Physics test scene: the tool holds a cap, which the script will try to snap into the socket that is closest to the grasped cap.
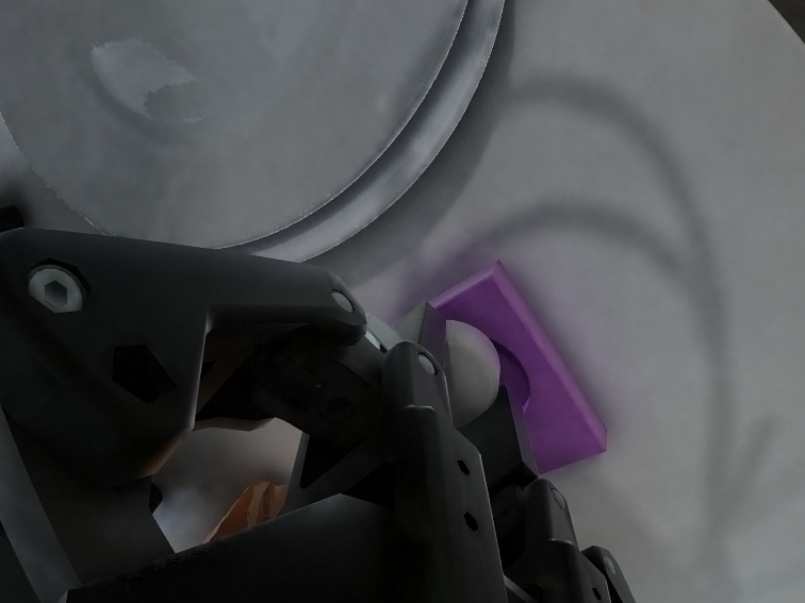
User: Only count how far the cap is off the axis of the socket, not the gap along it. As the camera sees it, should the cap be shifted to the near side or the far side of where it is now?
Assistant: the far side

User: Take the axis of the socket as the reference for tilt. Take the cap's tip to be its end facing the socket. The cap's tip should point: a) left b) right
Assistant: b

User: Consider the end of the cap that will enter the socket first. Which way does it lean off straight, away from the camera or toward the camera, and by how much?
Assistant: Away from the camera, 4.5°

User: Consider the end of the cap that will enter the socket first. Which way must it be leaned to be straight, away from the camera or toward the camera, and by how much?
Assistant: Toward the camera, 4.5°

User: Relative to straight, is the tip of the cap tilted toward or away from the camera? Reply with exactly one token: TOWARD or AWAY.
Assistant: AWAY

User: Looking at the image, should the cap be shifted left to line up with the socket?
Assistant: No
